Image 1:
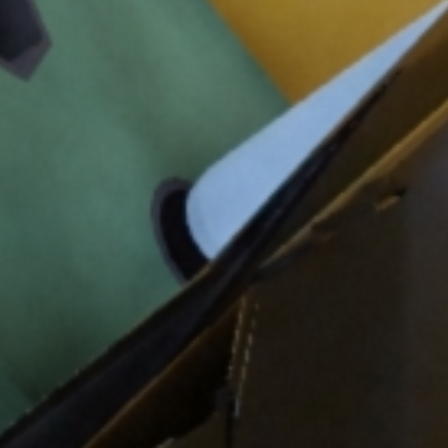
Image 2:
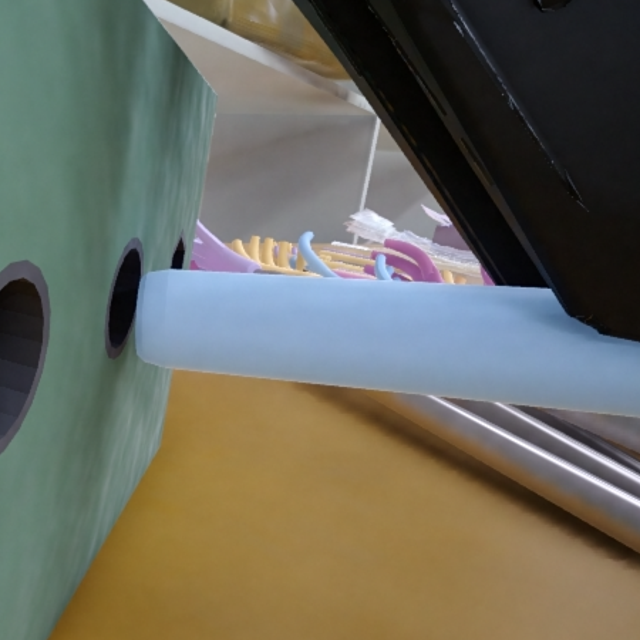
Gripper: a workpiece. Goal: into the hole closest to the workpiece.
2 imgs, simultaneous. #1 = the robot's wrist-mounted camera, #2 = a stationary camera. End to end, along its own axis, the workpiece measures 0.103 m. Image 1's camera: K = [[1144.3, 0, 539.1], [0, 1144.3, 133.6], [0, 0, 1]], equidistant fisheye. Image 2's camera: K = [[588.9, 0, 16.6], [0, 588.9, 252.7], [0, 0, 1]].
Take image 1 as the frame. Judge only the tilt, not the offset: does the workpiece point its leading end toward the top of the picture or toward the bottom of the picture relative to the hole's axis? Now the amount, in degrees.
Down, 4°
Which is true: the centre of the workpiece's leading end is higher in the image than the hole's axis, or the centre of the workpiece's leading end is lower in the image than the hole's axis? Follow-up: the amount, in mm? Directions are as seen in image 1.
Higher, 0.4 mm
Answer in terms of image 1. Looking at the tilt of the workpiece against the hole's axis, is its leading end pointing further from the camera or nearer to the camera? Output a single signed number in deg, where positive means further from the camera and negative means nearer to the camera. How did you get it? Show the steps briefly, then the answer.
Leading end at (222,230)
10 mm back along its center line: (279,192)
If it were straight, that would be at (289,194)
The difference has a component of 6.5 px nearer to the camera
At about 4.05 px/mm, that's 6.5 / 4.05 = 1.6 mm
Its rear end leans asin(1.6 / 10) = 9° that way, so its leading end points further from the camera
Answer: 9
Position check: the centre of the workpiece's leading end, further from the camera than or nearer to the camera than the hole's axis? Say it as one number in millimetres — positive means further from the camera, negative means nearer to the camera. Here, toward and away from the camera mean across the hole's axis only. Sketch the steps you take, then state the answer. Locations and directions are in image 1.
Image 1: leading end at (222,230), hole at (201,245)
Image 2: leading end at (139,316), hole at (125,298)
Let g be the gap along the axis, d the offset away from image 1's camera, and s the offset downward in image 1
s ≈ -0.4 mm
In image 1 it looks 3.0 mm out along the axis: 0.85 g + 0.53 d = 3.0
In image 2 it looks 1.9 mm across the axis (down is positive): 0.96 d - 0.26 s = 1.9
Solving: g = 2.4 mm, d = 1.9 mm
Answer: 1.9
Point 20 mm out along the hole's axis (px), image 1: (339,171)
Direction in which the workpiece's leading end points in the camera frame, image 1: [-0.78, 0.47, 0.41]
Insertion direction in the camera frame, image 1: [-0.86, 0.44, 0.25]
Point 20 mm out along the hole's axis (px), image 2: (286,331)
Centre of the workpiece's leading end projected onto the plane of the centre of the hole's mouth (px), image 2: (122,312)
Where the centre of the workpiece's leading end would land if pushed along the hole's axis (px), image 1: (207,238)
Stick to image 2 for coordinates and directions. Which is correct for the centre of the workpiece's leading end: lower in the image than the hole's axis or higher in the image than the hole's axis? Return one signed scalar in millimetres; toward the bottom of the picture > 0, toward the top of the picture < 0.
1.9
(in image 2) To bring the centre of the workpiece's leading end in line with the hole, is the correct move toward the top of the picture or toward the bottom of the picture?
Up
